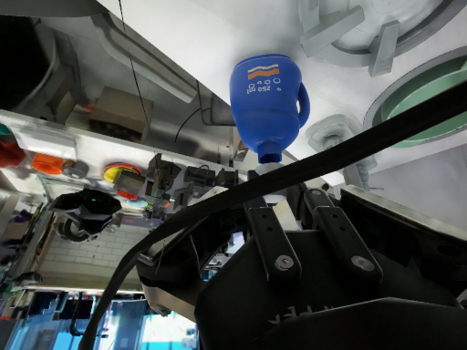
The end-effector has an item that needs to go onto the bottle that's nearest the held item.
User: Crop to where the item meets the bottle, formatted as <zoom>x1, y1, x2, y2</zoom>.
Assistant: <zoom>230, 120, 330, 220</zoom>
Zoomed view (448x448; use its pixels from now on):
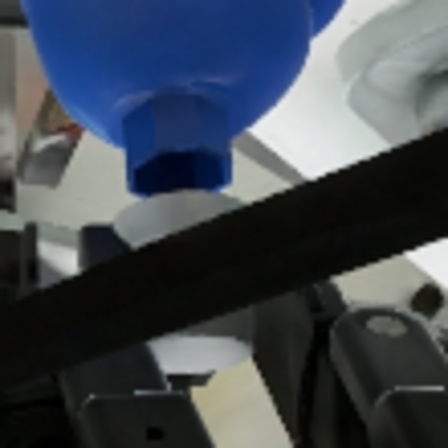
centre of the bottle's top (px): [179, 177]
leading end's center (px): [184, 223]
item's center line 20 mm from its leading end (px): [193, 336]
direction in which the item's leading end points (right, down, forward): [0.00, -0.91, 0.41]
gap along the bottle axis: 12.1 mm
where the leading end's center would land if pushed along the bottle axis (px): [179, 164]
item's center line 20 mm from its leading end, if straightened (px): [195, 330]
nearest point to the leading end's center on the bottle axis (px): [184, 235]
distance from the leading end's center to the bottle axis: 3.9 mm
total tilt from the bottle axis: 6 deg
